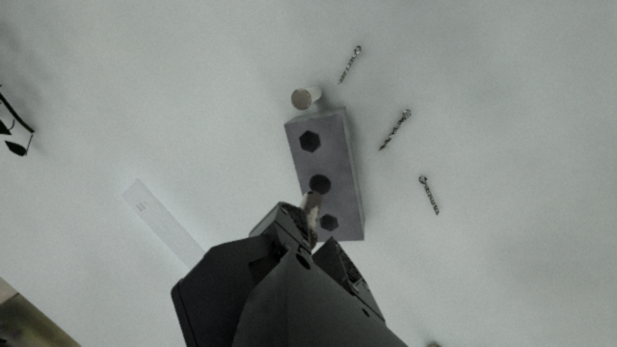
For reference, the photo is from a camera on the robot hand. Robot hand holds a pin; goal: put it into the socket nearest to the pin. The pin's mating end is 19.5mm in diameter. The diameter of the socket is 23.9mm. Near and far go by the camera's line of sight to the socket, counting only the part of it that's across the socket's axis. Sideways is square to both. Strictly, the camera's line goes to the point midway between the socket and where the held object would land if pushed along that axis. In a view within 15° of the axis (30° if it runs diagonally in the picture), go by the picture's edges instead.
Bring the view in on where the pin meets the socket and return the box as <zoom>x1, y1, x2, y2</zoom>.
<zoom>280, 140, 380, 240</zoom>
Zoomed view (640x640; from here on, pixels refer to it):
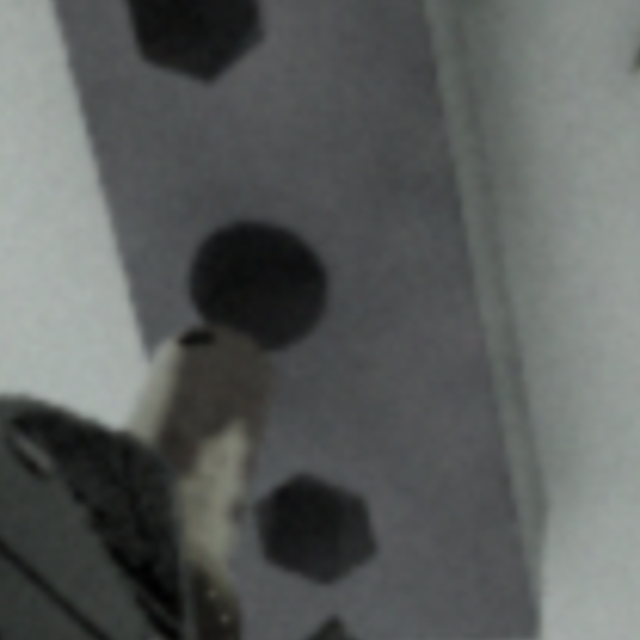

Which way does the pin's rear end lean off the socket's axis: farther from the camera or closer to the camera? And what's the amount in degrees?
closer, 4°

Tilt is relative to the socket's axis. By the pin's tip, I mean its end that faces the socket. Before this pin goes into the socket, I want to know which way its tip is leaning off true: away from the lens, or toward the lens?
Away from the lens

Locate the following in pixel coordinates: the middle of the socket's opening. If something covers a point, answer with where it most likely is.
(257, 287)

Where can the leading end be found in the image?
(213, 383)

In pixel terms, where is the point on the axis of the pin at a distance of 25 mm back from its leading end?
(184, 463)

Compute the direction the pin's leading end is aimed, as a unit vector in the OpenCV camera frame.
[0.18, -0.34, 0.92]

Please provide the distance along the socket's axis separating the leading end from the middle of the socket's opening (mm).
31.3 mm

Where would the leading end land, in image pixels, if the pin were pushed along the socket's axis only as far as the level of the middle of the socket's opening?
(253, 294)

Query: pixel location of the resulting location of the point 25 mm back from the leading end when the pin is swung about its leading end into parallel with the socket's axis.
(174, 471)
